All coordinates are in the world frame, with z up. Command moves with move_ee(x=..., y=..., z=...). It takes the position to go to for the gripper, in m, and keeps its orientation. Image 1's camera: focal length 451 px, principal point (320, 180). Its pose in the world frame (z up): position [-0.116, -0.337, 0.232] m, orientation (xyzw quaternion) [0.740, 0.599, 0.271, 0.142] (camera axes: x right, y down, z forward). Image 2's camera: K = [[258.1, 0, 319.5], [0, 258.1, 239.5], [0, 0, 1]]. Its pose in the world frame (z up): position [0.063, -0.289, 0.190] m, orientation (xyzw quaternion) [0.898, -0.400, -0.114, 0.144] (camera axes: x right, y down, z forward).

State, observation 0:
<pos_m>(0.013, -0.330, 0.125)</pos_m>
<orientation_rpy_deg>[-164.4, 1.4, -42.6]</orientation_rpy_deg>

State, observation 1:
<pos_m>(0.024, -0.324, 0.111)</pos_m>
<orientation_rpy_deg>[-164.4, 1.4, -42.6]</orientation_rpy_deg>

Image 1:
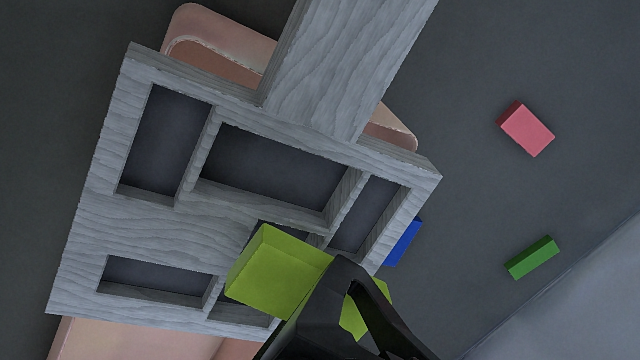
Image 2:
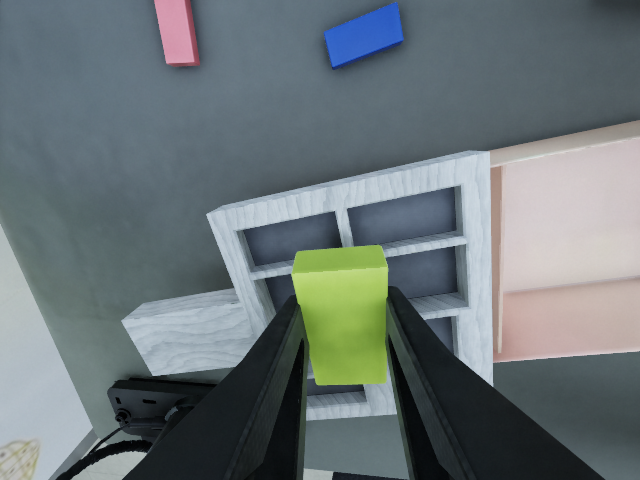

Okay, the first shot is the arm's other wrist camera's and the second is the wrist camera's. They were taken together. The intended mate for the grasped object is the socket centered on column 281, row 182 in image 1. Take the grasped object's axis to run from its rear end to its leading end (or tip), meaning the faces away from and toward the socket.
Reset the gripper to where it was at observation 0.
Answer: move_ee(x=0.013, y=-0.330, z=0.125)
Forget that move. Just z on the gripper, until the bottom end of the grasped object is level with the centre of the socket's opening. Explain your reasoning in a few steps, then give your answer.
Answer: Now at (0.024, -0.324, 0.111)
Move by (0.000, 0.000, -0.020)
x: 0.024 + 0.000 = 0.024
y: -0.324 + 0.000 = -0.324
z: 0.111 - 0.020 = 0.091
=> move_ee(x=0.024, y=-0.324, z=0.091)
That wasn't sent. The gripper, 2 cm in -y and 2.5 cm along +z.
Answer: move_ee(x=0.024, y=-0.344, z=0.136)
